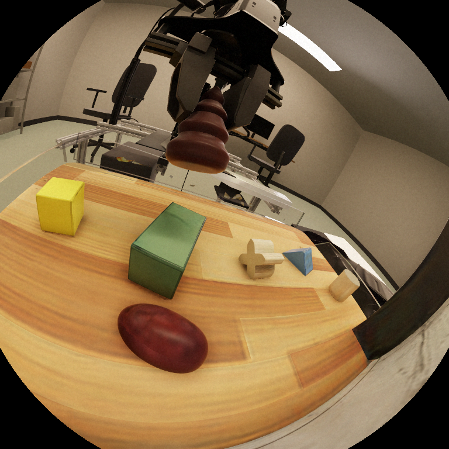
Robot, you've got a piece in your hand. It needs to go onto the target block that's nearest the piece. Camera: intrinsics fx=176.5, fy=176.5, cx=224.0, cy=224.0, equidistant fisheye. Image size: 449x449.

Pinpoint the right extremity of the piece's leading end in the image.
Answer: (222, 174)
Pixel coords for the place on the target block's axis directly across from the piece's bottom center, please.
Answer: (198, 169)
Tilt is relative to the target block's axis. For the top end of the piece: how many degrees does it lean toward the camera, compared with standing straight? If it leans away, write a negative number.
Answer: -24°
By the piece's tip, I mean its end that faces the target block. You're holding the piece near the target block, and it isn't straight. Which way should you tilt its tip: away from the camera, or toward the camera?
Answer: away
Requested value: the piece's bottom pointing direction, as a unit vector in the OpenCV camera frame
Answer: [-0.21, 0.97, 0.11]
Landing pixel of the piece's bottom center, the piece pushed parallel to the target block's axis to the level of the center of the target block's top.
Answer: (173, 226)
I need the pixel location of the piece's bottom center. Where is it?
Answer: (194, 167)
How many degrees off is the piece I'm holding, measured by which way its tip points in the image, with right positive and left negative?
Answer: 9°
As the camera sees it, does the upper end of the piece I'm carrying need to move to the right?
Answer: Yes
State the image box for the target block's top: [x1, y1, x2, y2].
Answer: [129, 200, 207, 270]
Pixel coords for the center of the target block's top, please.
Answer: (176, 227)
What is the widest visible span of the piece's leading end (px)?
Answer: 58 px
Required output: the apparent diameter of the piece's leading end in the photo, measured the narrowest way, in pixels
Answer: 10 px
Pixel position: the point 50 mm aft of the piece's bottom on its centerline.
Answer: (216, 89)
